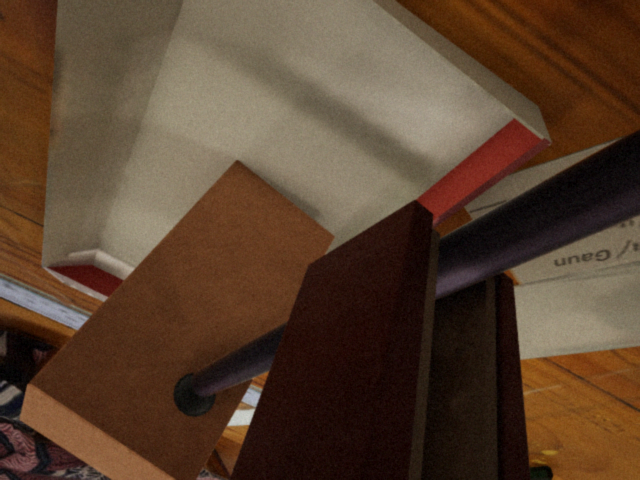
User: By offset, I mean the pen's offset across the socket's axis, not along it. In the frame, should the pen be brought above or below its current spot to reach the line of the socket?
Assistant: Below
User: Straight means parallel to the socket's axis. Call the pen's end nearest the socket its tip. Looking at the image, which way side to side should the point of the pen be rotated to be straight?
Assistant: Right
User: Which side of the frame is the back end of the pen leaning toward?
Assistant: Right
